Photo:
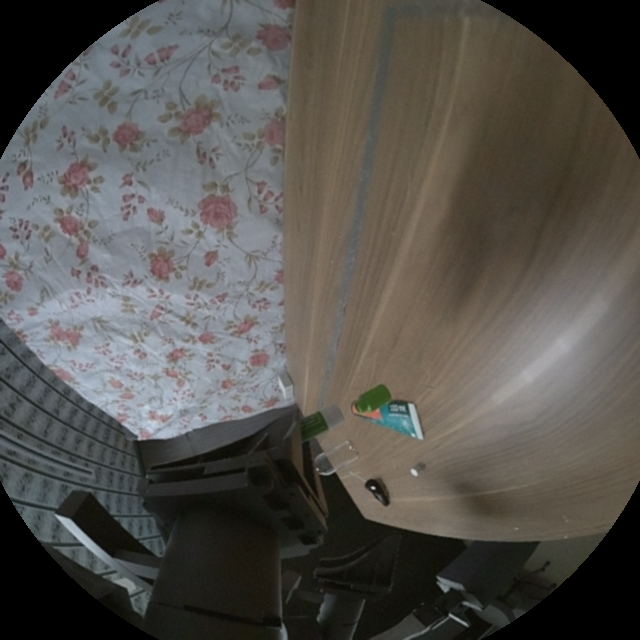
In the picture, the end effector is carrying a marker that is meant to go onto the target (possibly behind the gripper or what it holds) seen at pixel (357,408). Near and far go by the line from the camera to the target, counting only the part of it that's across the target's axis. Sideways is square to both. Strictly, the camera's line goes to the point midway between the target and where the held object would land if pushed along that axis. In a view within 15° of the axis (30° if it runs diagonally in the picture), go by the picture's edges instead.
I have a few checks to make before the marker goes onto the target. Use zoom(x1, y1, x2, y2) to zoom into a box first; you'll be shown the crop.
zoom(280, 370, 380, 470)
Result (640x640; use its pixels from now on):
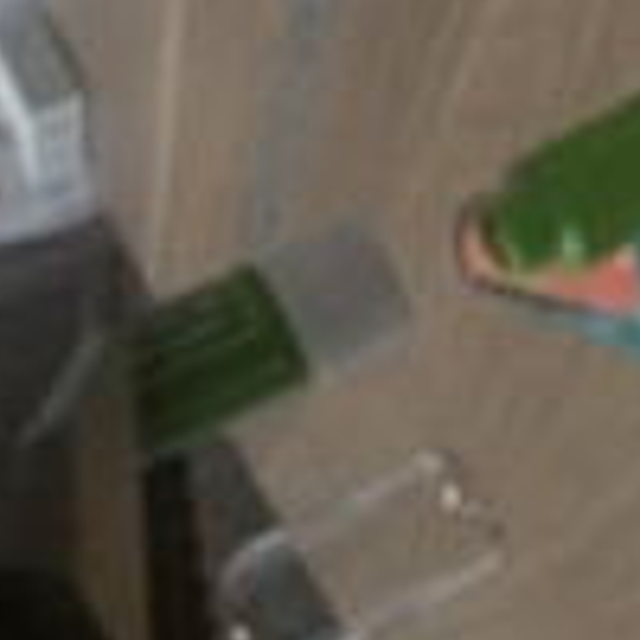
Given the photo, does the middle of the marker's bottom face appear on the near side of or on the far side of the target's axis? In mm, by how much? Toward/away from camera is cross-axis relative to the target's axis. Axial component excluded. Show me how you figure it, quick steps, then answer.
Leading end at x=382, y=272, target at x=496, y=246
Gap along the axis ≈ 12.4 mm
Pushed straight on, it lands at x=466, y=228
Its miss has a component of 18.0 px to the far side
Scale that way ≈ 2.88 px/mm
Offset = 18.0 / 2.88 = 6.2 mm
Answer: 6.2 mm to the far side
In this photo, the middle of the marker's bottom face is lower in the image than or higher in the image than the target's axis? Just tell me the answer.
higher
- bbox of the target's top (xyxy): [472, 208, 521, 284]
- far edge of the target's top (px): x=482, y=253
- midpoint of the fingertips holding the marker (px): x=106, y=326
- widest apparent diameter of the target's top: 86 px
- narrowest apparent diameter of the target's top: 32 px
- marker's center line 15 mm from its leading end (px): x=272, y=326
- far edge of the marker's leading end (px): x=371, y=279
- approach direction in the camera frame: [0.88, -0.32, 0.37]
